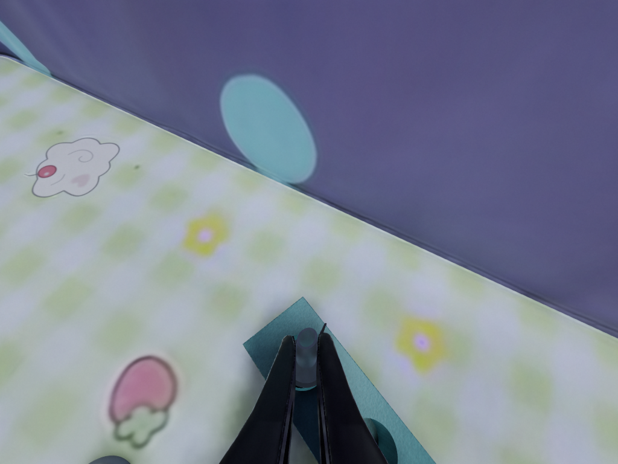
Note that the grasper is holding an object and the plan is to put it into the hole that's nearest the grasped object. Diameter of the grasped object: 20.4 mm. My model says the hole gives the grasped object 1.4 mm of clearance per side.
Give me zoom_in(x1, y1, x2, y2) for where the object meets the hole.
zoom_in(250, 300, 360, 410)
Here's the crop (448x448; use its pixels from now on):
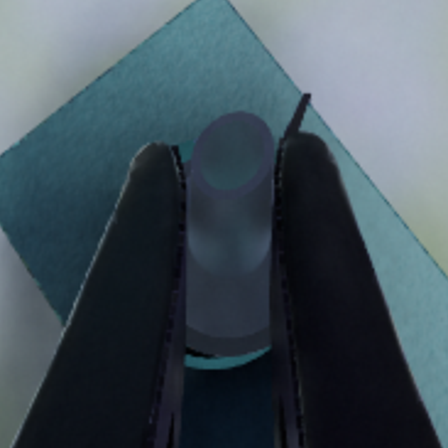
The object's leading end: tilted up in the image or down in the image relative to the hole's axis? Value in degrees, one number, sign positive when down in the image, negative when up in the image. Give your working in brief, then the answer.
Leading end at (228, 249)
30 mm back along its center line: (230, 196)
If it were straight, that would be at (235, 231)
The difference has a component of 35.9 px up in the image
At about 12.74 px/mm, that's 35.9 / 12.74 = 2.8 mm
Its rear end leans asin(2.8 / 30) = 5° that way, so its leading end points down in the image
Answer: 5
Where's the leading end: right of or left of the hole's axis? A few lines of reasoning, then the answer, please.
Leading end at (228, 249), hole at (213, 247)
Gap along the axis ≈ 1.7 mm
Pushed straight in, it lands at (228, 250)
Its miss has a component of 15.4 px right
Scale that way ≈ 8.88 px/mm
Offset = 15.4 / 8.88 = 1.7 mm
Answer: Right
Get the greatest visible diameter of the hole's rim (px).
232 px
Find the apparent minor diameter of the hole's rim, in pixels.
206 px
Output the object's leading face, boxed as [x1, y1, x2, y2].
[136, 152, 320, 356]
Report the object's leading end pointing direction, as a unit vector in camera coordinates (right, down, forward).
[-0.01, 0.57, 0.82]
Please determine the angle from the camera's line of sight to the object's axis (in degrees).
8 deg
